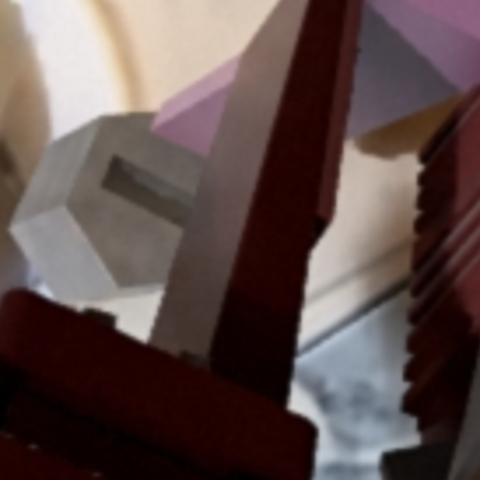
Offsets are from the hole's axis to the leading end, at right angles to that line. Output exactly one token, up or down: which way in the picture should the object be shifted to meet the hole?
down
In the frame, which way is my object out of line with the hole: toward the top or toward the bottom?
top
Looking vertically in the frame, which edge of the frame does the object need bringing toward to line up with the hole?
The bottom edge
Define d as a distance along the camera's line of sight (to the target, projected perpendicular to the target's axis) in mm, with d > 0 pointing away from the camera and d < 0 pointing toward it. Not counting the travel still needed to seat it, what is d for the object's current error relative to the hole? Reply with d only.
3.6
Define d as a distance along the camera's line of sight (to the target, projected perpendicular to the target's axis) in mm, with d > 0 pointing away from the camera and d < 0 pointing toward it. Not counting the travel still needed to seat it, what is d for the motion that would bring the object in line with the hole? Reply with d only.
-3.6
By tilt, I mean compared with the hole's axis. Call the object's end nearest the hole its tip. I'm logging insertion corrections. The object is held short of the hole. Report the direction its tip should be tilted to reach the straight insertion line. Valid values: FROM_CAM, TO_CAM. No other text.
TO_CAM
